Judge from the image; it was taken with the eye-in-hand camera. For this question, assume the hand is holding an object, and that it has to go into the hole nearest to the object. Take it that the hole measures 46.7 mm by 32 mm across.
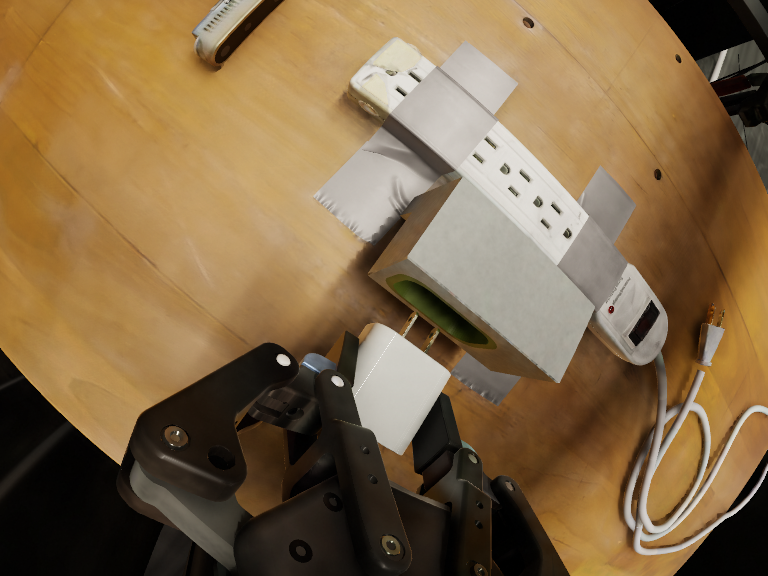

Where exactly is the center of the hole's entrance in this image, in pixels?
[440, 314]

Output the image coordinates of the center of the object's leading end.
[426, 320]

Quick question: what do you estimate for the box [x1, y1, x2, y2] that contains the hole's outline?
[393, 280, 488, 344]

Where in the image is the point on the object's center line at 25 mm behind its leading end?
[398, 366]

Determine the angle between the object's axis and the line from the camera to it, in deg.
73

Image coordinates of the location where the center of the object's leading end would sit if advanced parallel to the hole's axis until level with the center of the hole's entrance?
[430, 314]

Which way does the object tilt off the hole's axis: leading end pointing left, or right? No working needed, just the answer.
Left

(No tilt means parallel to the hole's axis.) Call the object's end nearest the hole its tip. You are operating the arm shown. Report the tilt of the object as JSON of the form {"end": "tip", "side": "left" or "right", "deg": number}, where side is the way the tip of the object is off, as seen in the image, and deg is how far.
{"end": "tip", "side": "left", "deg": 2}

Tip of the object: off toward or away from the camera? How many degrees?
Away, 4°

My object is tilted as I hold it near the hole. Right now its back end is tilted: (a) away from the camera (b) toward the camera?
b

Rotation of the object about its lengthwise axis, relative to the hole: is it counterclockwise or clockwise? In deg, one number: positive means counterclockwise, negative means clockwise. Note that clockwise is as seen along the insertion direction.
1

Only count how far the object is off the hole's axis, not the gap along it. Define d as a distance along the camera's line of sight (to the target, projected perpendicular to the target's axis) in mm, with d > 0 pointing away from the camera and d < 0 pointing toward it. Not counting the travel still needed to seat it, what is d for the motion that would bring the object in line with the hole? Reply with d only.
-8.7

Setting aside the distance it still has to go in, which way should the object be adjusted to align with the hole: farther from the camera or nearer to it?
Nearer

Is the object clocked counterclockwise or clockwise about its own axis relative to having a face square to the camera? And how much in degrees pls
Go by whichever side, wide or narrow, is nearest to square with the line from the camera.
19° clockwise

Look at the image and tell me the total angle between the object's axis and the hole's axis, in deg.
4
